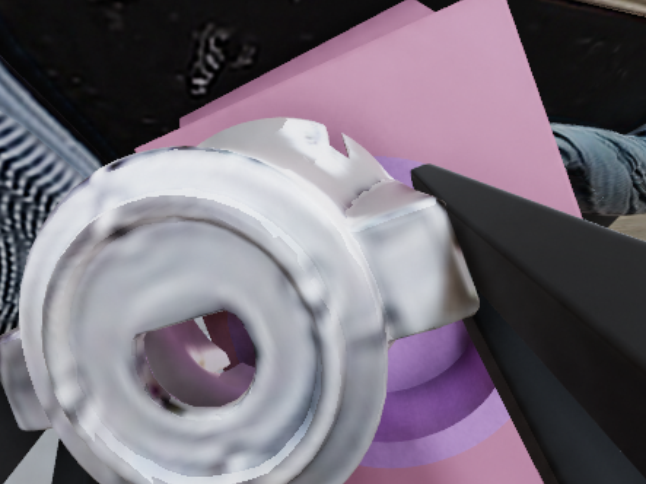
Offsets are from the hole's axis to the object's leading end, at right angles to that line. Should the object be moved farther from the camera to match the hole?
Yes
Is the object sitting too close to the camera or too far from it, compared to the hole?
Too close
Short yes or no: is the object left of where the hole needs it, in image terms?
Yes
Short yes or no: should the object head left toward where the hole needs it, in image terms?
No
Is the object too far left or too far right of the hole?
left
